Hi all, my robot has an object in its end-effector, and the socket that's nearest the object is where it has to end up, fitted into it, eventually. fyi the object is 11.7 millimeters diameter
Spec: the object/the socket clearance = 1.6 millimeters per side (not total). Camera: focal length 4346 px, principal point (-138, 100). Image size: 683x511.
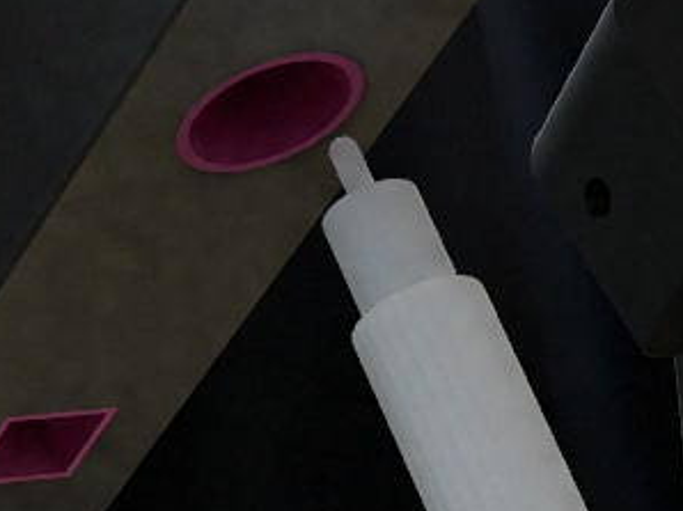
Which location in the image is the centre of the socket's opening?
(269, 113)
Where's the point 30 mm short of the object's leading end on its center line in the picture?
(473, 437)
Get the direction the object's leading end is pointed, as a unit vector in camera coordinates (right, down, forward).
[-0.31, -0.81, 0.50]
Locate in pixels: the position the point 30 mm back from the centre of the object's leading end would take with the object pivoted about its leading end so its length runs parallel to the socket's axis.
(471, 434)
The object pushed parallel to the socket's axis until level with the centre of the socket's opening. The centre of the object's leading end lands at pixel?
(322, 103)
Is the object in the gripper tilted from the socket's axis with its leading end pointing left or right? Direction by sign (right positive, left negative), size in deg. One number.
0
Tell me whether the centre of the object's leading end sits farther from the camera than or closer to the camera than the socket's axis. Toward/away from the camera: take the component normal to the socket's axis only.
Farther
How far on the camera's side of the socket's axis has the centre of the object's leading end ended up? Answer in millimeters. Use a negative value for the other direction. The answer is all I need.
-2.2
